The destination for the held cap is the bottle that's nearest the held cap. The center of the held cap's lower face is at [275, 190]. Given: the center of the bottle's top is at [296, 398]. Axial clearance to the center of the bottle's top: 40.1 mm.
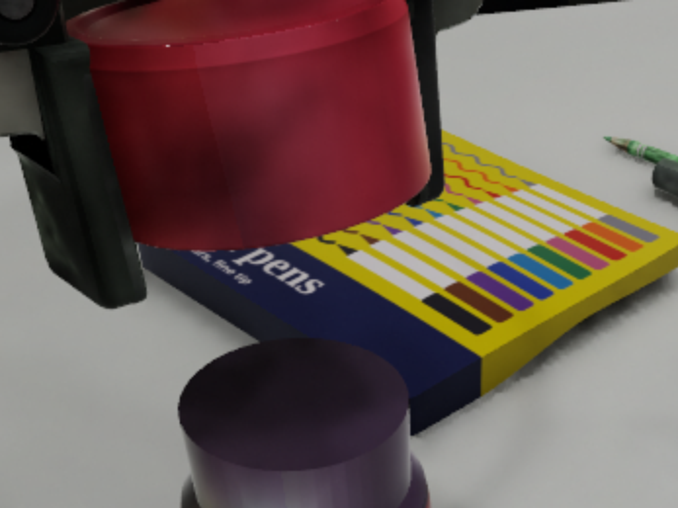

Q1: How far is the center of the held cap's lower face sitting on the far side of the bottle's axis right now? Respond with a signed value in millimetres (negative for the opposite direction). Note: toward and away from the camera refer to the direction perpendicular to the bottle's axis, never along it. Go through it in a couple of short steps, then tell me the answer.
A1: Leading end at [275, 190], bottle at [296, 398]
Gap along the axis ≈ 40.1 mm
Pushed straight on, it lands at [297, 396]
Its miss has a component of 1.8 px farther from the camera
Scale that way ≈ 3.12 px/mm
Offset = 1.8 / 3.12 = 0.6 mm
So: 0.6
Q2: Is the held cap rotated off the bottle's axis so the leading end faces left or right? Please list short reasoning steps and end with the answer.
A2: Leading end at [275, 190]
20 mm back along its center line: [244, 56]
If it were straight, that would be at [261, 61]
The difference has a component of 17.3 px left
At about 6.93 px/mm, that's 17.3 / 6.93 = 2.5 mm
Its top leans asin(2.5 / 20) = 7° that way, so its leading end points right
So: right
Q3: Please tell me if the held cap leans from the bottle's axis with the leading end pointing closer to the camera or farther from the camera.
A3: closer
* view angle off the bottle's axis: 55 degrees
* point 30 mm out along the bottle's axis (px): [280, 249]
